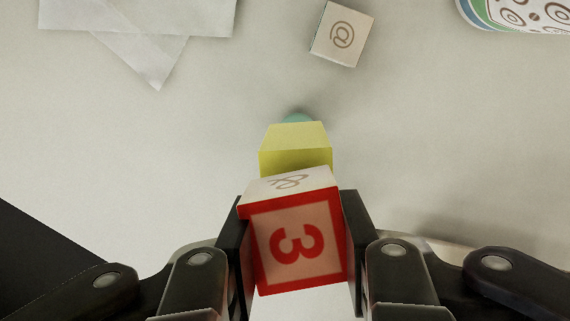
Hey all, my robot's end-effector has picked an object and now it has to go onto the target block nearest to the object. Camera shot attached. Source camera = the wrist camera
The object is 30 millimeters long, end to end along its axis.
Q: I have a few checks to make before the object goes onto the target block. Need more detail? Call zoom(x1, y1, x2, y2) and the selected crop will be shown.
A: zoom(240, 120, 410, 290)
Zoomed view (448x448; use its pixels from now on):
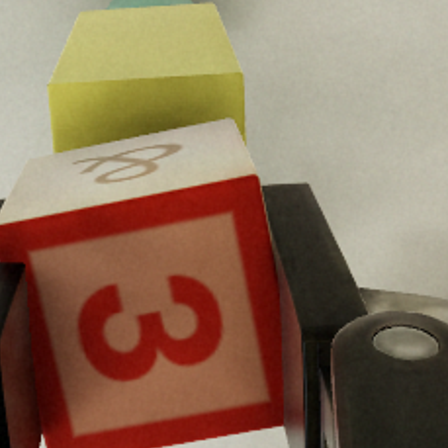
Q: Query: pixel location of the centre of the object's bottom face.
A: [150, 236]
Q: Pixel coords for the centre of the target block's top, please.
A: [150, 171]
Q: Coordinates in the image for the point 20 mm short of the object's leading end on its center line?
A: [150, 291]
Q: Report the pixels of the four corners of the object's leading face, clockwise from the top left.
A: [25, 158], [233, 115], [272, 313], [72, 350]
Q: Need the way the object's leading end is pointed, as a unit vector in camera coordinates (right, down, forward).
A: [0.03, -0.19, 0.98]
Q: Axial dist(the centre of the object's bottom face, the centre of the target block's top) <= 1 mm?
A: no
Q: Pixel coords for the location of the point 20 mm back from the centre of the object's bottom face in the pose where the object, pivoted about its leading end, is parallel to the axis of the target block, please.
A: [150, 304]
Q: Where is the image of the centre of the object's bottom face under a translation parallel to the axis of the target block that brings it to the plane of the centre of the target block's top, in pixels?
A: [150, 219]
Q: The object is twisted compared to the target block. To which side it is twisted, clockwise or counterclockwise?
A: Counterclockwise
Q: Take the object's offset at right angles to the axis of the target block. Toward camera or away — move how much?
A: 7.8 mm toward the camera.
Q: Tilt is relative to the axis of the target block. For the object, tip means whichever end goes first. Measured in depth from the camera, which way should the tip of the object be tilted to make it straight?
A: Toward the camera
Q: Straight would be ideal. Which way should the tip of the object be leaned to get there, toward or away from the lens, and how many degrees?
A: Toward the lens, 5°
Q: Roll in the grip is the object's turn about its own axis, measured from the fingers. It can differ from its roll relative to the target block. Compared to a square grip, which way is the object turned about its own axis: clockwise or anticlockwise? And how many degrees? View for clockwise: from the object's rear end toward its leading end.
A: anticlockwise, 8 degrees
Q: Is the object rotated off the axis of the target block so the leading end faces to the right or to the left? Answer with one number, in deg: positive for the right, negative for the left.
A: 0
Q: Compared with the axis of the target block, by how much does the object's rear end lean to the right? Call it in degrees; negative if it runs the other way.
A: 0
